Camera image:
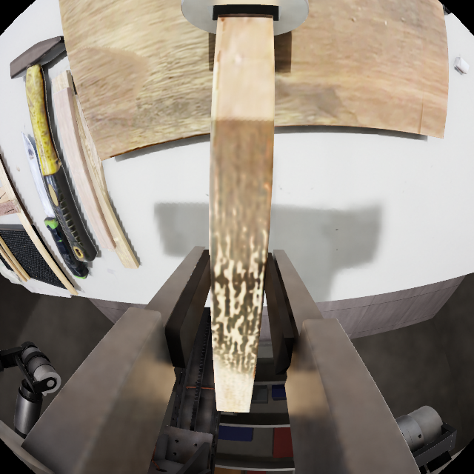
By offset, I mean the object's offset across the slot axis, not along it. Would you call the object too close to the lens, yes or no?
No

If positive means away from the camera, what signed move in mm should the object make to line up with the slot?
-4 mm

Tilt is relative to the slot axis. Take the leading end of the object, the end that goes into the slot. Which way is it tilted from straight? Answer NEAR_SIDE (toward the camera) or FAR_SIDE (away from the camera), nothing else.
FAR_SIDE

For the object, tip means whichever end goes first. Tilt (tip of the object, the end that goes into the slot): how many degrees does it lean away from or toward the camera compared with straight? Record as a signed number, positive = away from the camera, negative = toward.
8°

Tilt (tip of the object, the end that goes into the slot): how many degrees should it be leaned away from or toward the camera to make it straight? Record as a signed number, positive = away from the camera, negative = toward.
-8°
